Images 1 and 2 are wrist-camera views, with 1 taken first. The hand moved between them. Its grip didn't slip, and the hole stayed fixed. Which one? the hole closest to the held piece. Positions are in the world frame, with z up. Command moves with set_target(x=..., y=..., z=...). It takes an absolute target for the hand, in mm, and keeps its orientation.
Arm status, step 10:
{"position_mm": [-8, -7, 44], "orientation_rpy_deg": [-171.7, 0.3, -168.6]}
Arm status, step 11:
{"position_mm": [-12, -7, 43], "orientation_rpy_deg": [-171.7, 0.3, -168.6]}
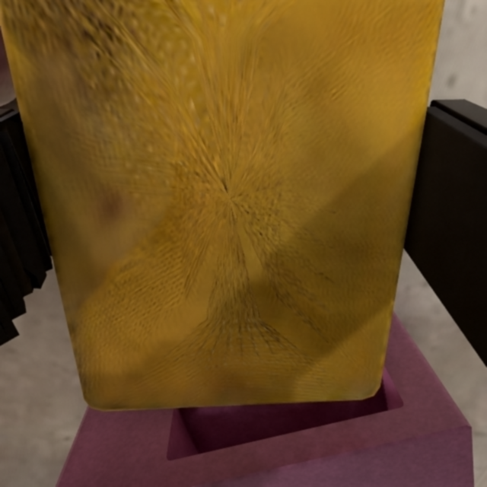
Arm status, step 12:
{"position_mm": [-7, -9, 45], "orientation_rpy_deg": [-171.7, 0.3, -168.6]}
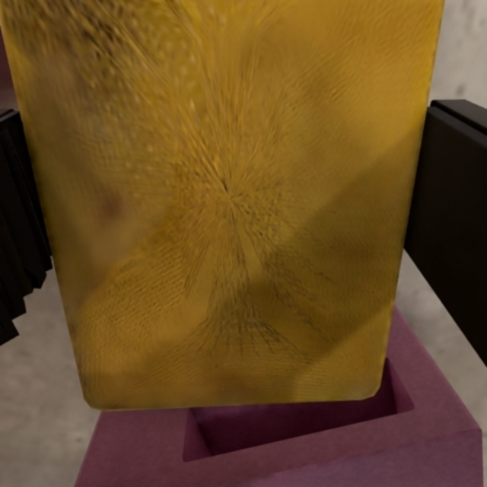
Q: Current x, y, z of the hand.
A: [-7, -9, 45]
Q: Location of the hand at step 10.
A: [-8, -7, 44]
